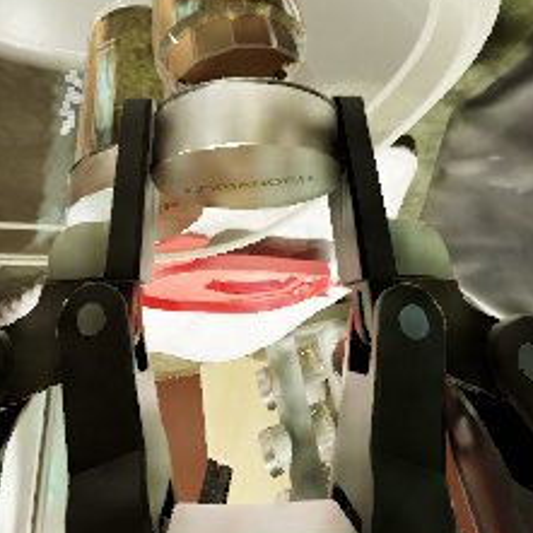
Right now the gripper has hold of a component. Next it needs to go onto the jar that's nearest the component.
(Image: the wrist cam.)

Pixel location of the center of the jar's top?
[240, 95]
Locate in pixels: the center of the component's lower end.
[245, 123]
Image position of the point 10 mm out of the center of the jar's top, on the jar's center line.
[246, 130]
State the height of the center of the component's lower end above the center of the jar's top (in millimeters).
6.6 mm
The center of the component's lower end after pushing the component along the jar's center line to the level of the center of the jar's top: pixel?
[241, 100]
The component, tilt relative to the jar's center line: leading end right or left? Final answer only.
right
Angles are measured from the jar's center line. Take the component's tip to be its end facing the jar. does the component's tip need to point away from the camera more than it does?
yes
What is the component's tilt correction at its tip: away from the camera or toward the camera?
The tip needs 7° away from the camera.
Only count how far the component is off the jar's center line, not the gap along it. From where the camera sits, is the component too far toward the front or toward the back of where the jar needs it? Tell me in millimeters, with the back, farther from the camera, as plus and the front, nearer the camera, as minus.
+2.1 mm
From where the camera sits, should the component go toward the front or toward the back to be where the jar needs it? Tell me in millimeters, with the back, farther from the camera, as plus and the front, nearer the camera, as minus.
-2.1 mm
